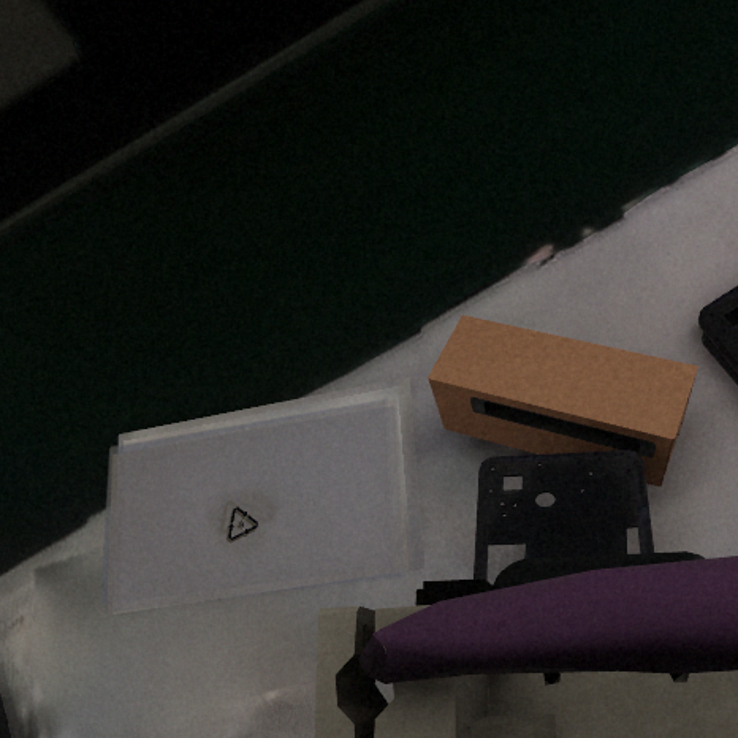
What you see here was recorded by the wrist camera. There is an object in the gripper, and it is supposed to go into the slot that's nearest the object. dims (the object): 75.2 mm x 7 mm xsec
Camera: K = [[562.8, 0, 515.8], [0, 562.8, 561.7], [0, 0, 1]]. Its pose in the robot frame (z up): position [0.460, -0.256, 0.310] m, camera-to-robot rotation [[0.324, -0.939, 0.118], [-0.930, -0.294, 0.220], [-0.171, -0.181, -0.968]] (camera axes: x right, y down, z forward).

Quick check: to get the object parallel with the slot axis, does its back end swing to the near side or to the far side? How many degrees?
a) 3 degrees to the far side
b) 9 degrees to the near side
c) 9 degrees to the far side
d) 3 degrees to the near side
c
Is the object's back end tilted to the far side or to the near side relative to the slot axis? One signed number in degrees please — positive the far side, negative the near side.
-9
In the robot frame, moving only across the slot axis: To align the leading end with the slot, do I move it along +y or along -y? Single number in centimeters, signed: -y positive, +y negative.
-0.57
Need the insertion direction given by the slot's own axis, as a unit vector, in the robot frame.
[0.97, 0.00, -0.25]
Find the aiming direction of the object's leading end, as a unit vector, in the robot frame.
[0.89, 0.35, -0.29]
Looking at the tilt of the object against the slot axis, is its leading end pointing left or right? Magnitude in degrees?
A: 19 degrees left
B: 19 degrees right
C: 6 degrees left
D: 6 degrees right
A
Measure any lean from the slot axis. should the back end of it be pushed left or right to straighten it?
left
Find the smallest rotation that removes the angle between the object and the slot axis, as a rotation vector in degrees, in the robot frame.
[-5, -3, -20]
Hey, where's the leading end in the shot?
(559, 456)
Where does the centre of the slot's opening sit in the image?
(559, 426)
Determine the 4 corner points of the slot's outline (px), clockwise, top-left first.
(482, 400), (641, 440), (638, 453), (485, 414)
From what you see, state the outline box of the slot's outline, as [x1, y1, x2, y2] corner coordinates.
[482, 400, 641, 453]
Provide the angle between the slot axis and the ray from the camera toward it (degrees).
55 degrees
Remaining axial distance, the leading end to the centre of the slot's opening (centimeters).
1.58 cm
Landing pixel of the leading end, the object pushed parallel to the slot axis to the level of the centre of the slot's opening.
(570, 429)
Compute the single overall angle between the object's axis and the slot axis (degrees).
21 degrees
